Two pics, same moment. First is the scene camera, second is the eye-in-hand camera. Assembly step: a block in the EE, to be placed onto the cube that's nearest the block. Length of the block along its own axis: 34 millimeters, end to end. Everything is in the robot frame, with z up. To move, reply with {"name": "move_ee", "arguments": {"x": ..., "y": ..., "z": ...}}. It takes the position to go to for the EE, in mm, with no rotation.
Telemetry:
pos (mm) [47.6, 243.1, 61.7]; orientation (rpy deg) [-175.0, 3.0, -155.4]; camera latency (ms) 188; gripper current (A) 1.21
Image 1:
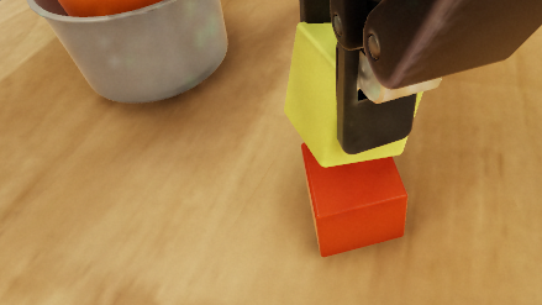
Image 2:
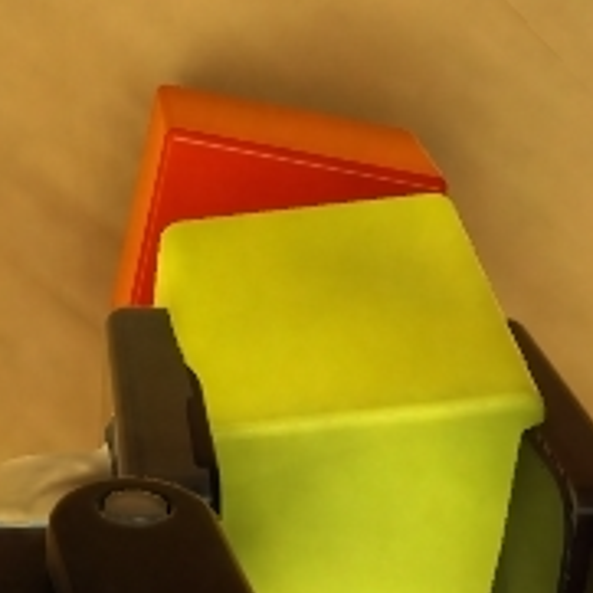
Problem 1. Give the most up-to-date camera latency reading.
188 ms
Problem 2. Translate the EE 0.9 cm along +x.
{"name": "move_ee", "arguments": {"x": 56.6, "y": 243.1, "z": 61.7}}
